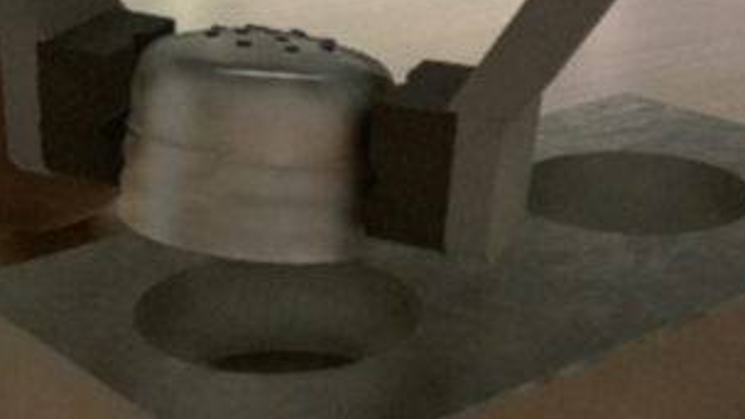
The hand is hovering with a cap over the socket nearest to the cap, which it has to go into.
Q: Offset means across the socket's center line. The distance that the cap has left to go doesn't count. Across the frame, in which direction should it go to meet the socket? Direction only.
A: right

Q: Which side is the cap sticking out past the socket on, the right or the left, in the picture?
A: left

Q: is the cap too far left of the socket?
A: yes

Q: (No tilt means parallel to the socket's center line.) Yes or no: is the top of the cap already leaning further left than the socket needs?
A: no

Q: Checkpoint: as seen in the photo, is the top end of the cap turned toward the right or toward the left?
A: right

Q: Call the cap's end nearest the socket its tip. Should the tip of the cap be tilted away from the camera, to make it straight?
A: Yes

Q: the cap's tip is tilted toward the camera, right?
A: yes

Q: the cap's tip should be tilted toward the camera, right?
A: no

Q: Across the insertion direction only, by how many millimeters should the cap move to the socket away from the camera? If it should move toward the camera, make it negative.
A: -12.4 mm

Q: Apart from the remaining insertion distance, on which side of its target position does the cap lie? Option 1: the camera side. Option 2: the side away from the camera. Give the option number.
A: 2

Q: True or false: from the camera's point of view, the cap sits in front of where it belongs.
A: False
